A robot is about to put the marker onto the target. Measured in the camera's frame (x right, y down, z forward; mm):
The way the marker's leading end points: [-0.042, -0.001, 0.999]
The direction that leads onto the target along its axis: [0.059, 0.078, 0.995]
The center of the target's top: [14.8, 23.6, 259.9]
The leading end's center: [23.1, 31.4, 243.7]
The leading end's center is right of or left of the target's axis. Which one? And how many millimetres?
right, 9.2 mm
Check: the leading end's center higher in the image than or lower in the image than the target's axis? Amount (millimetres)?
lower, 9.1 mm
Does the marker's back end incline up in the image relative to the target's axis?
no
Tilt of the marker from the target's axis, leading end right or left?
left
